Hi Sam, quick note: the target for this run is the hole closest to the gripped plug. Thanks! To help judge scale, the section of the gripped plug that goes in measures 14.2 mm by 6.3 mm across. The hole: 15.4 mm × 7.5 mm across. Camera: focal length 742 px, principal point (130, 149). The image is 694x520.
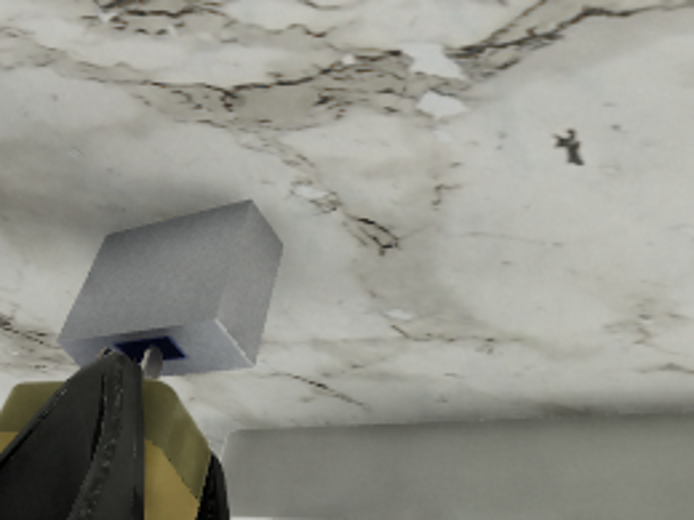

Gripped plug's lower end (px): (133, 351)
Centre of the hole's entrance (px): (149, 350)
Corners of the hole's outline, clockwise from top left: (115, 343), (167, 336), (185, 357), (132, 363)
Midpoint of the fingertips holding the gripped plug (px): (111, 432)
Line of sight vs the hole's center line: 59°
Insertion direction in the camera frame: [0.32, -0.64, 0.70]
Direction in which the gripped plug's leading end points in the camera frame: [0.30, -0.62, 0.73]
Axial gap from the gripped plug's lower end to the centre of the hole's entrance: 1.6 mm
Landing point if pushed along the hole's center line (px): (135, 345)
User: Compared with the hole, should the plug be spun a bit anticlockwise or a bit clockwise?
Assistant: anticlockwise
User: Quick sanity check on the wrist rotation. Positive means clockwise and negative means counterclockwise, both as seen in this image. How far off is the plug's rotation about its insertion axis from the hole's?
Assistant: 8°
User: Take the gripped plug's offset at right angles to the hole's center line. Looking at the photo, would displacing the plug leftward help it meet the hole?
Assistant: No
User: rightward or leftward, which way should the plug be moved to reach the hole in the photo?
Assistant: rightward
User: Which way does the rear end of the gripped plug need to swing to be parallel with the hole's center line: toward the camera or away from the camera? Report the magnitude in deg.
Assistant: Away, 2°
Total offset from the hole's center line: 3.5 mm
